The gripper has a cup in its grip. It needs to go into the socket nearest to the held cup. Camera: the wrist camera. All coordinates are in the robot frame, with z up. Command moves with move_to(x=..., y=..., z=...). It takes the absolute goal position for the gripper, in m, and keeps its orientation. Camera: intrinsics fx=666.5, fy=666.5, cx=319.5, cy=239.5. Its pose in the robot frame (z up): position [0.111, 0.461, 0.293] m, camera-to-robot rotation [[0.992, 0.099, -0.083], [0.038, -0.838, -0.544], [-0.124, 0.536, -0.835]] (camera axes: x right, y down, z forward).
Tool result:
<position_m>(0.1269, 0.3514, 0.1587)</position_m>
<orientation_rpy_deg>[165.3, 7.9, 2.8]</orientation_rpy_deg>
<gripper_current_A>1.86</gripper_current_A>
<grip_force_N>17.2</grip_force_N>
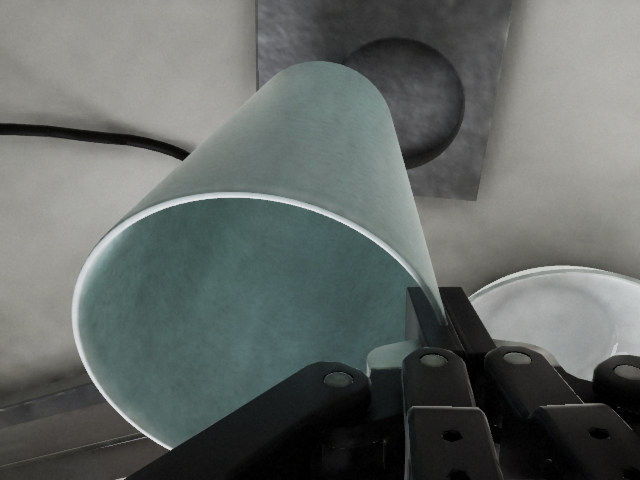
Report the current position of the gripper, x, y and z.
(0.1269, 0.3514, 0.1587)
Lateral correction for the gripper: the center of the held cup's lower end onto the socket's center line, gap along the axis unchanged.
move_to(x=0.1542, y=0.3512, z=0.1587)
